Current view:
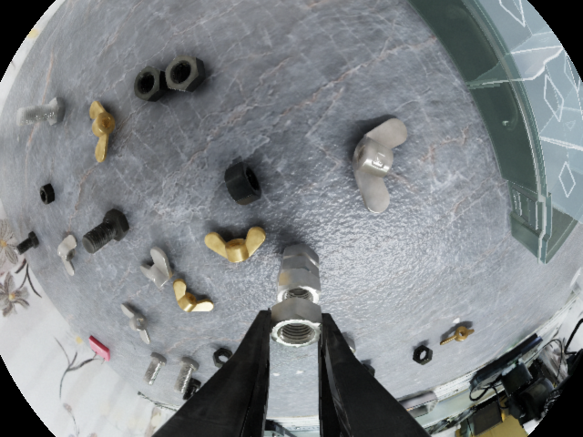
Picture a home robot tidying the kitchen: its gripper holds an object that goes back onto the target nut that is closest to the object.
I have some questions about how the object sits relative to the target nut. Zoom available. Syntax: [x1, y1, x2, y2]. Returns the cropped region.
[250, 260, 350, 360]
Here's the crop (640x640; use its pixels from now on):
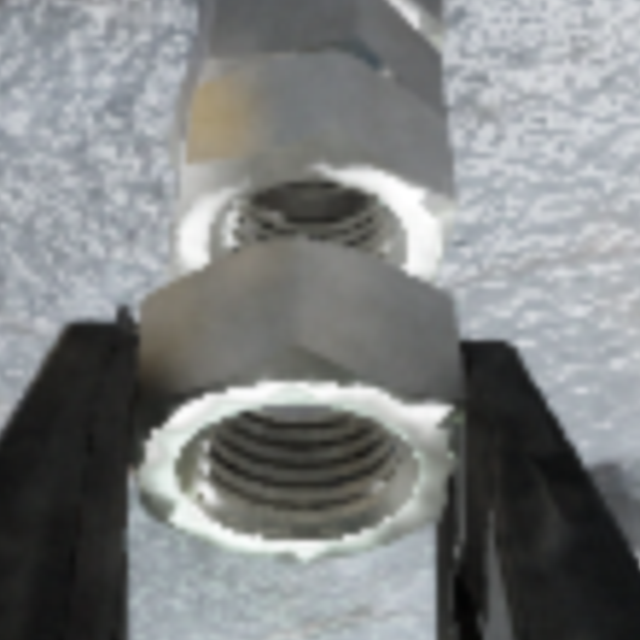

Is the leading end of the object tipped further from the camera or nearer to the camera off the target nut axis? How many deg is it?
0.0°

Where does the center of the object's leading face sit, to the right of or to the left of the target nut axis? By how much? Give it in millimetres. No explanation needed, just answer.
left, 0.3 mm

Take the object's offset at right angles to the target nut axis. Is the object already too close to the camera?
Yes

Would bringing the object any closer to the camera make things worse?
Yes
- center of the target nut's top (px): [306, 252]
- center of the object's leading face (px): [298, 346]
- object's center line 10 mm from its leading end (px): [297, 446]
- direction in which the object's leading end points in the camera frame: [0.02, -0.40, 0.92]
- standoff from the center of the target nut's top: 12.4 mm
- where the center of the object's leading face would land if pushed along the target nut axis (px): [302, 237]
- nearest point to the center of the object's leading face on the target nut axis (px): [302, 361]
